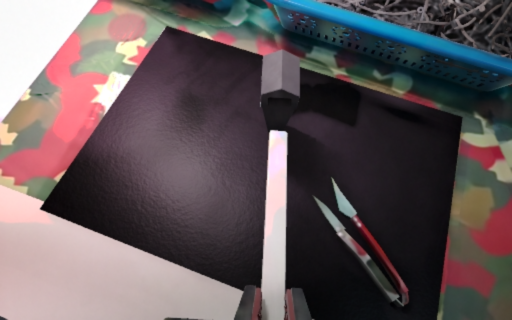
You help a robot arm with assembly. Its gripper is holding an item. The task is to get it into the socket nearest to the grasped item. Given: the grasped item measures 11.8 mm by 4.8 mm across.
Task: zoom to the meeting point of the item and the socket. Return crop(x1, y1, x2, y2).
crop(240, 60, 380, 200)
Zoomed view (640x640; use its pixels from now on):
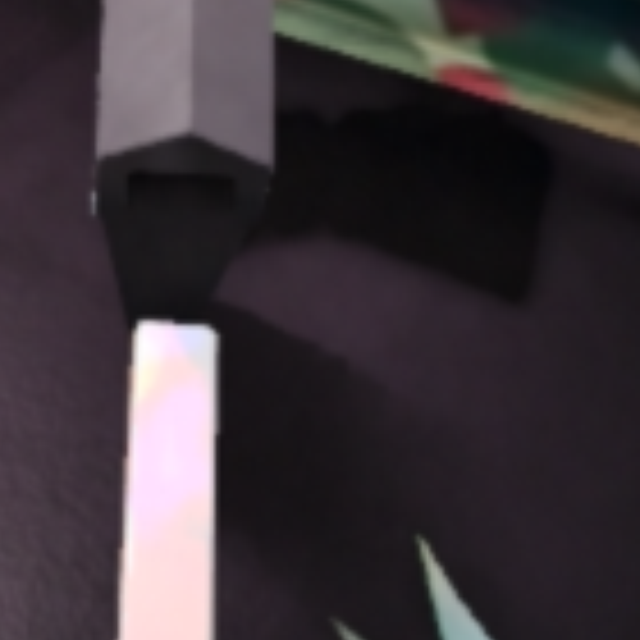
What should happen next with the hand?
Swing the item's tail end 9° to the far side, pivoting on its leading end. Twist it 2° counterclockwise, as seen from its tail end. Shift the item 0.48 cm to the near side. Then guide it straight in.
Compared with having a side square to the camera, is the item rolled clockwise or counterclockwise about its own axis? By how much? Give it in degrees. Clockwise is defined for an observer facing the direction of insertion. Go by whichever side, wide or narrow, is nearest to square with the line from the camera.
6° clockwise
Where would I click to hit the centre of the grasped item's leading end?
(175, 331)
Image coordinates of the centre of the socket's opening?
(180, 192)
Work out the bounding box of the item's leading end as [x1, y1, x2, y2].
[132, 317, 217, 345]
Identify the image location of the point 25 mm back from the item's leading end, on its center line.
(170, 473)
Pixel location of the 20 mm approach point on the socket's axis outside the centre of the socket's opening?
(178, 308)
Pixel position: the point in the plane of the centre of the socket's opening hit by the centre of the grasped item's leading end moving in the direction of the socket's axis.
(178, 210)
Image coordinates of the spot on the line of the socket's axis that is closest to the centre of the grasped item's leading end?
(177, 314)
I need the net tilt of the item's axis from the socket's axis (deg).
9
